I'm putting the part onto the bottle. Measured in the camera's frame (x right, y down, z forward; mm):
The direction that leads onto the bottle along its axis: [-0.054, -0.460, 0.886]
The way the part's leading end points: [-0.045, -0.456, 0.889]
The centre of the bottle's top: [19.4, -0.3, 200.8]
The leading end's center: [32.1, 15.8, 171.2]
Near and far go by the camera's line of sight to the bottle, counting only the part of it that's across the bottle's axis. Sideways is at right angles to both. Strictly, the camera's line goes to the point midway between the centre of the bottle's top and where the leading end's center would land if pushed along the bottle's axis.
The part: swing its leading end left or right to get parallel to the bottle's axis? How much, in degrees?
0°
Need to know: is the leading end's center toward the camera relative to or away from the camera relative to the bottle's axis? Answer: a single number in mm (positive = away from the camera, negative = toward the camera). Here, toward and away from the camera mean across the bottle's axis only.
4.3
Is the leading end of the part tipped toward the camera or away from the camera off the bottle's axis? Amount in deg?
0°
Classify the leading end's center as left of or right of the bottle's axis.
Right
